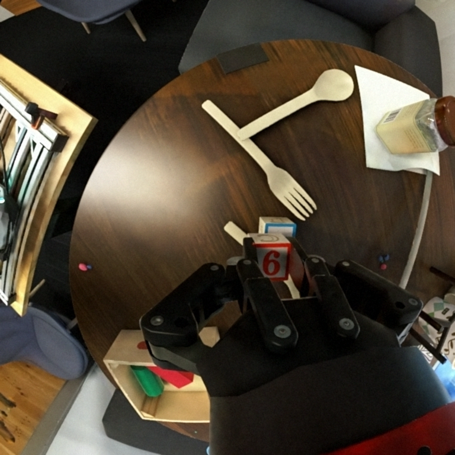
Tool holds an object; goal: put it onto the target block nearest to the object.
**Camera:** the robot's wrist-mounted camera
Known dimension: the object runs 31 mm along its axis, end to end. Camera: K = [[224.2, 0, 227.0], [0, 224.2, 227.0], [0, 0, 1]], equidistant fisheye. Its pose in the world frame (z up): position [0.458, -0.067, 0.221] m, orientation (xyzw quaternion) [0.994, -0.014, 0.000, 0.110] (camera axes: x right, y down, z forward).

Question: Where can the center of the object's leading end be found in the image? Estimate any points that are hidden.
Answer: (263, 249)
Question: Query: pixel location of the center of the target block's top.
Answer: (279, 239)
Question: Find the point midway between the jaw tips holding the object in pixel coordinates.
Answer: (268, 248)
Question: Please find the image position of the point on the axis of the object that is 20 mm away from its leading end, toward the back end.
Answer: (267, 258)
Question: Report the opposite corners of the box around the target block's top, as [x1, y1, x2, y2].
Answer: [262, 223, 296, 254]
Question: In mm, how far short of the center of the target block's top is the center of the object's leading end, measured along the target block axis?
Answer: Hard to tell from this far: about 0 to 20 mm. A closer look would help.
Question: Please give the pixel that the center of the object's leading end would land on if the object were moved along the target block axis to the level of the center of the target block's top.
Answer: (261, 245)
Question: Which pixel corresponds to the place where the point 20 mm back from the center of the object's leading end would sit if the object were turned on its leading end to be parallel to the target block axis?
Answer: (267, 258)
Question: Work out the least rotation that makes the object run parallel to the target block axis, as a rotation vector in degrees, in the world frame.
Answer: [0, 0, 0]
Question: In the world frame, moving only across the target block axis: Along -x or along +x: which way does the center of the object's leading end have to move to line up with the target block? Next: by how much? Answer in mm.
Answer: 16 mm +x
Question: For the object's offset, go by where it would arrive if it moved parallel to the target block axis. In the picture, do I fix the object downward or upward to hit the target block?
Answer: Fix it upward in the picture.
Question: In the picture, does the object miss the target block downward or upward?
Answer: It misses downward in the picture.
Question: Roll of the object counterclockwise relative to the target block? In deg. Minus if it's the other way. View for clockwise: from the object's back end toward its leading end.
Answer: 0.8
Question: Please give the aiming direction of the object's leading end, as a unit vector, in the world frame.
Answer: [0.00, 0.00, -1.00]
